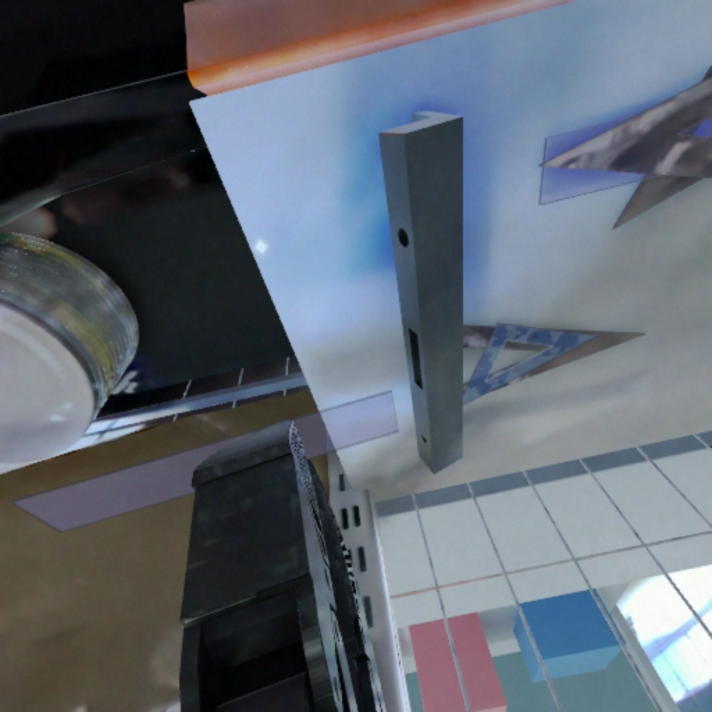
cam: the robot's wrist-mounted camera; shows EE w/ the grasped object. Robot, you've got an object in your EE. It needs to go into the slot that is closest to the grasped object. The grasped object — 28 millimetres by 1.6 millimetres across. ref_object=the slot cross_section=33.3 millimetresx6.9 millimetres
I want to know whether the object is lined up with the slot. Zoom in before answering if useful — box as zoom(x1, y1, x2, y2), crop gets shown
zoom(220, 250, 480, 510)
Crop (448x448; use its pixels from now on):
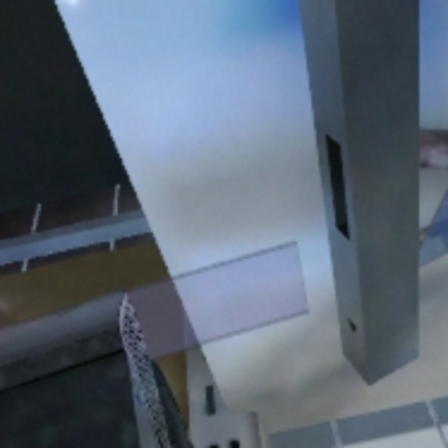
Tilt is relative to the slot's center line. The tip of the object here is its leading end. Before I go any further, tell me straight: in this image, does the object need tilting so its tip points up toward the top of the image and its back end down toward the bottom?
Yes
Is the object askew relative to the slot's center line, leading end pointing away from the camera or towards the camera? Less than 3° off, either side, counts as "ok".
Towards
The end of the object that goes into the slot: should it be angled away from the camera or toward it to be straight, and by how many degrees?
Away from the camera, 10.0°
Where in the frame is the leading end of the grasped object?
(302, 278)
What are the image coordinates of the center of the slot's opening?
(338, 189)
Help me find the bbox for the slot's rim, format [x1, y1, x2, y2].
[325, 133, 349, 240]
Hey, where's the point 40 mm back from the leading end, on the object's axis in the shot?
(154, 322)
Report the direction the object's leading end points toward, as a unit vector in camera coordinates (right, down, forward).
[0.96, -0.27, 0.05]
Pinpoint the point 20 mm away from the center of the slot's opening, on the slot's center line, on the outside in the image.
(273, 220)
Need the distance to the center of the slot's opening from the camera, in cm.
16.7 cm
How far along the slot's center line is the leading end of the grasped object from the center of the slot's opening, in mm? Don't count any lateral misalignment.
19 mm
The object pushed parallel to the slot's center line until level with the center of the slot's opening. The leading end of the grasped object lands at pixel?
(364, 246)
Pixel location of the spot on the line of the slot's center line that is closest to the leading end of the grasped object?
(275, 219)
